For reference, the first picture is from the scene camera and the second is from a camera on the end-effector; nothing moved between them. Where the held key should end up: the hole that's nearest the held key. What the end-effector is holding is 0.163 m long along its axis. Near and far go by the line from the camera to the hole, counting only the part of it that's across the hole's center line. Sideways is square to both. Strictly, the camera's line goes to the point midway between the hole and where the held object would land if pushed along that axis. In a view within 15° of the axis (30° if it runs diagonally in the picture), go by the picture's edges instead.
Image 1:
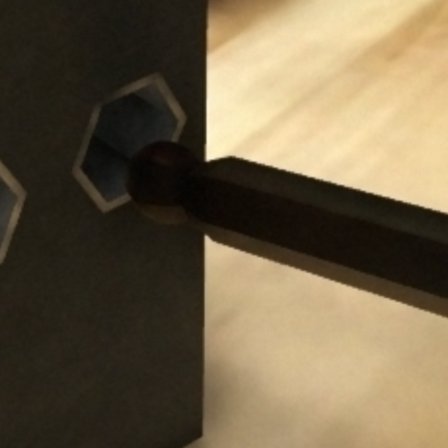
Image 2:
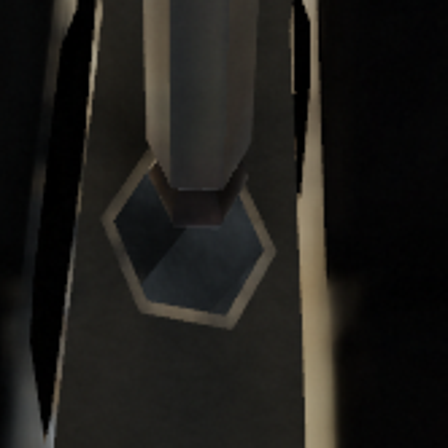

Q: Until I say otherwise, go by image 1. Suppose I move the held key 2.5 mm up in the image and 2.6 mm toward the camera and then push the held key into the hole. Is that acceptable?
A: No. Tilt the held key's rear end 17° down in the image and 11° toward the camera, pivoting on its leading end. Then make that move, and guide it straight in.
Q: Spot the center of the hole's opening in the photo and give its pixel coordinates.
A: [130, 143]
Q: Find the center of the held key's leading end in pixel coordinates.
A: [136, 173]
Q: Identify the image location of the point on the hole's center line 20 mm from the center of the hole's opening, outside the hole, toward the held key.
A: [255, 229]
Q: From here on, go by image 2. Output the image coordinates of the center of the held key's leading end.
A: [198, 195]
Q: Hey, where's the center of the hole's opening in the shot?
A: [189, 236]
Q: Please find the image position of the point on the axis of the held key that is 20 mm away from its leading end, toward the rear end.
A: [201, 91]
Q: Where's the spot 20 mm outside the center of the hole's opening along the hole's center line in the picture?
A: [272, 134]
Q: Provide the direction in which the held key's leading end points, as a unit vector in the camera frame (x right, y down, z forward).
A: [-0.04, 0.62, 0.79]
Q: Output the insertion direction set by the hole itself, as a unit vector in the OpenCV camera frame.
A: [-0.38, 0.60, 0.70]
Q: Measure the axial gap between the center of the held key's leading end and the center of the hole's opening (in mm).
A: 1.2
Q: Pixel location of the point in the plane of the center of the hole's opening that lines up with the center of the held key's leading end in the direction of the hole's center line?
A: [193, 201]
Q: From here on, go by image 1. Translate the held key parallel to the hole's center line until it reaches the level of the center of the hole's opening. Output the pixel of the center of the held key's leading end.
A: [129, 168]
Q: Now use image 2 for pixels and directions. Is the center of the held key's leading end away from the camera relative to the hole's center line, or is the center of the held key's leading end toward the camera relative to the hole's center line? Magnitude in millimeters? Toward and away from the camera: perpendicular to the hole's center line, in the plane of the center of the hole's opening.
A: 3.1 mm away
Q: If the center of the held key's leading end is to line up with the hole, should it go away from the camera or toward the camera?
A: Toward
